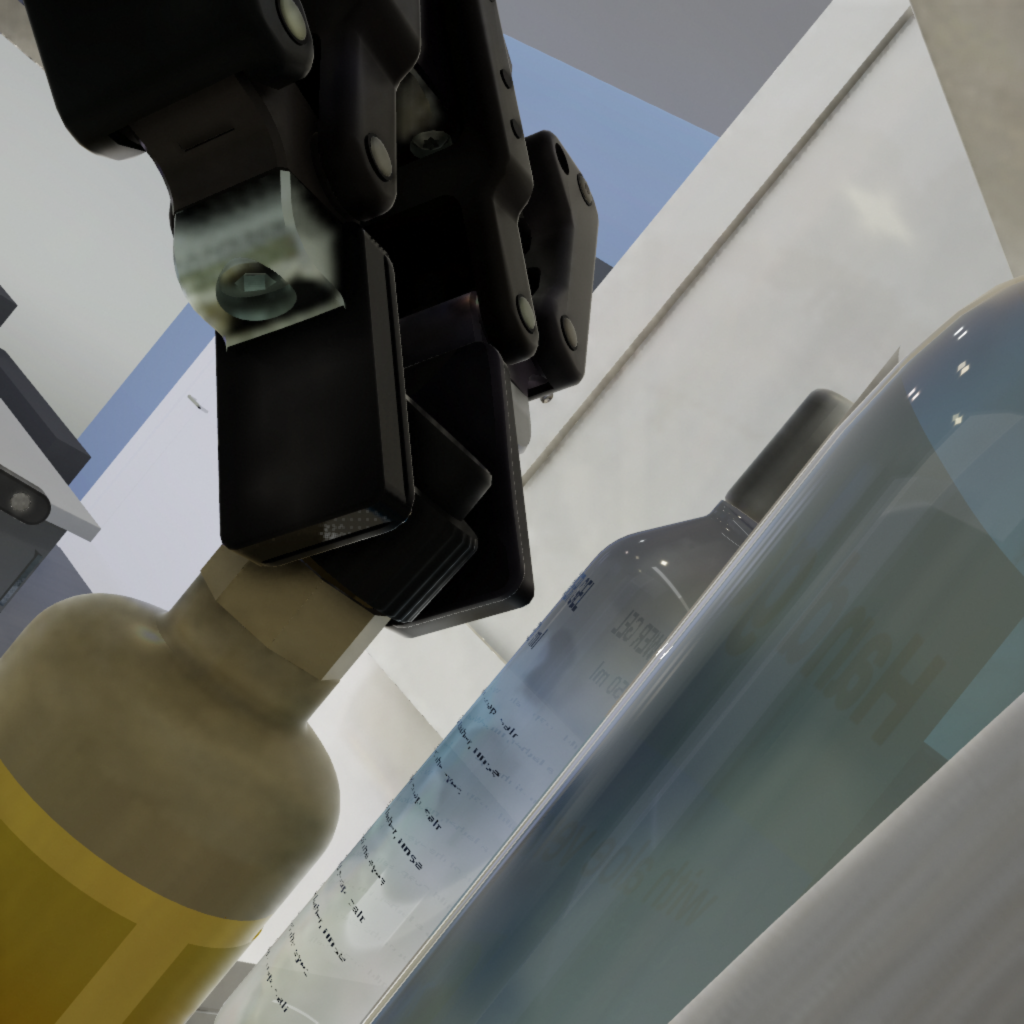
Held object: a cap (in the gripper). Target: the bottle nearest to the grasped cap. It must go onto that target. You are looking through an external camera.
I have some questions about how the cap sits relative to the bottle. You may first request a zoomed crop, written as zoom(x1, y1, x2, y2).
zoom(150, 340, 500, 690)
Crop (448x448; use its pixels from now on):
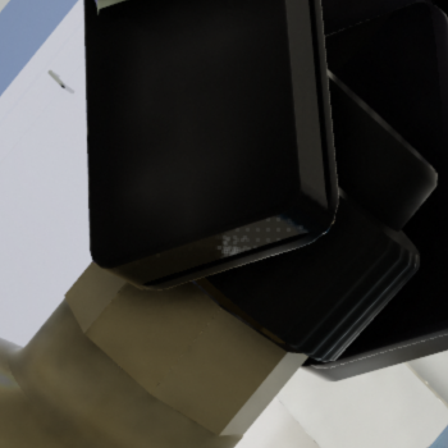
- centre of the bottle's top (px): (222, 285)
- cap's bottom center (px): (229, 268)
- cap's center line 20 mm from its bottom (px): (367, 116)
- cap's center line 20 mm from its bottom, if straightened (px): (359, 109)
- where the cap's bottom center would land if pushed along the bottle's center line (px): (217, 282)
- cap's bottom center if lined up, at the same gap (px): (233, 271)
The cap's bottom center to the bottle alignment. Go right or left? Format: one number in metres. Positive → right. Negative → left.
0.0005
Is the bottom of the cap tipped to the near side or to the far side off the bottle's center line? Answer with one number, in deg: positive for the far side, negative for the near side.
1
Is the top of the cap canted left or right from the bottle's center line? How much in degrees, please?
right, 3 degrees
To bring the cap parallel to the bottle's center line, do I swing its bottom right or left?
right
